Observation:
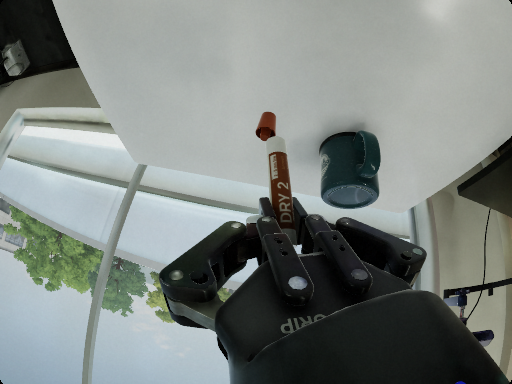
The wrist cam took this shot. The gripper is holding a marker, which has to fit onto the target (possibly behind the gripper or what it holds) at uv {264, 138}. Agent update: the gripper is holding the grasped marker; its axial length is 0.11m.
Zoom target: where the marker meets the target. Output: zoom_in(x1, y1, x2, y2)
zoom_in(220, 100, 320, 200)
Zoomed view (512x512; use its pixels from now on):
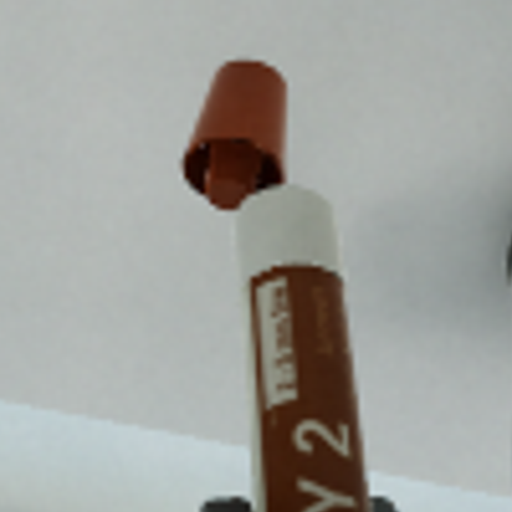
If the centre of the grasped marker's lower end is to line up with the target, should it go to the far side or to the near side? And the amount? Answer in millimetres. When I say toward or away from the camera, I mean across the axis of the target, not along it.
far side, 5 mm
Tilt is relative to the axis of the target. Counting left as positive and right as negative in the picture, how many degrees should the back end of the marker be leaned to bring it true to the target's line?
11.4°
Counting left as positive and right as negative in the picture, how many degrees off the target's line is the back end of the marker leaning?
-11.4°
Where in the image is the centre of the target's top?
(228, 196)
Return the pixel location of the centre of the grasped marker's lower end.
(284, 218)
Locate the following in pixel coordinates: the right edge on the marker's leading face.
(335, 220)
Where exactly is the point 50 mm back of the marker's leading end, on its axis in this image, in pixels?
(311, 480)
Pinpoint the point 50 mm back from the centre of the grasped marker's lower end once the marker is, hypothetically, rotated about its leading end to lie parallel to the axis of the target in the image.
(242, 481)
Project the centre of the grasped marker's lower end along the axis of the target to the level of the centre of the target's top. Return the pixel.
(288, 190)
